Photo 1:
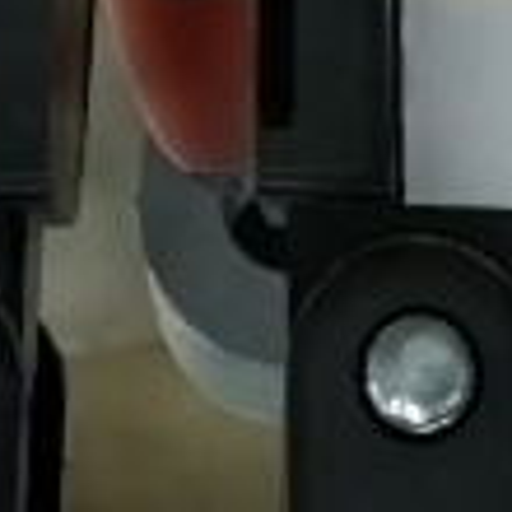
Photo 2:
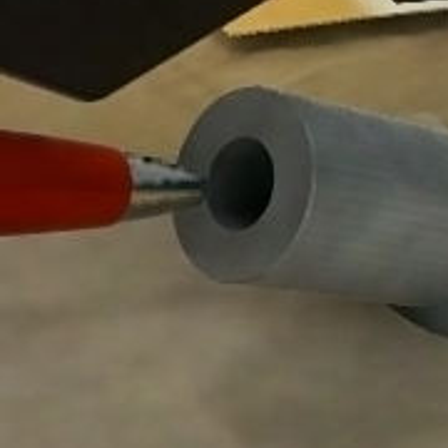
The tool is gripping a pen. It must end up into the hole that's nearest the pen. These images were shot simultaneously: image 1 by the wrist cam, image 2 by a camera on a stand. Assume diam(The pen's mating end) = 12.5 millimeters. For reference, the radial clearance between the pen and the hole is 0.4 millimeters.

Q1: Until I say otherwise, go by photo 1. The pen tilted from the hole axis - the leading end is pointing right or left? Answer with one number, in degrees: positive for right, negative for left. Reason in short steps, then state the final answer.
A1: Leading end at [221, 171]
30 mm back along its center line: [207, 30]
If it were straight, that would be at [214, 77]
The difference has a component of 7.5 px left
At about 14.19 px/mm, that's 7.5 / 14.19 = 0.5 mm
Its rear end leans asin(0.5 / 30) = 1° that way, so its leading end points right
So: 1
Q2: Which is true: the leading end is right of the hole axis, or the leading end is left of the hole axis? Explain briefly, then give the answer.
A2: Leading end at [221, 171], hole at [296, 193]
Gap along the axis ≈ 12.5 mm
Pushed straight in, it lands at [224, 202]
Its miss has a component of 72.0 px left
Scale that way ≈ 11.58 px/mm
Offset = 72.0 / 11.58 = 6.2 mm
So: left
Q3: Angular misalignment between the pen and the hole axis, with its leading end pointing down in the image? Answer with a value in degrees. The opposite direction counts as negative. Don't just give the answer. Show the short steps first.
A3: Leading end at [221, 171]
30 mm back along its center line: [207, 30]
If it were straight, that would be at [214, 77]
The difference has a component of 47.8 px up in the image
At about 14.3 px/mm, that's 47.8 / 14.3 = 3.3 mm
Its rear end leans asin(3.3 / 30) = 6° that way, so its leading end points down in the image
So: 6
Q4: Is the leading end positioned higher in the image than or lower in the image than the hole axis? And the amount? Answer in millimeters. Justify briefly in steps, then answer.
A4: Leading end at [221, 171], hole at [296, 193]
Gap along the axis ≈ 12.5 mm
Pushed straight in, it lands at [224, 202]
Its miss has a component of 9.6 px down in the image
Scale that way ≈ 12.06 px/mm
Offset = 9.6 / 12.06 = 0.8 mm
So: lower, 0.8 mm
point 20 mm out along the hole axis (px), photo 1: [299, 139]
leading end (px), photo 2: [200, 189]
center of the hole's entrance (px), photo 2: [239, 183]
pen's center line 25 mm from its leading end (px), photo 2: [39, 184]
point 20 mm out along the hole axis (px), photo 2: [128, 163]
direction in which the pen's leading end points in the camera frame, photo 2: [0.60, 0.06, 0.80]
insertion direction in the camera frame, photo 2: [0.56, 0.17, 0.81]
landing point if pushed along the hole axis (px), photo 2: [267, 201]
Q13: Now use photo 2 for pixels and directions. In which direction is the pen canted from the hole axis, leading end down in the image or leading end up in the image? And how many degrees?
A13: up, 6 degrees
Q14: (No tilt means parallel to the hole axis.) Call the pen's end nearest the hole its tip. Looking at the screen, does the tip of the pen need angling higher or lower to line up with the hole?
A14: Lower
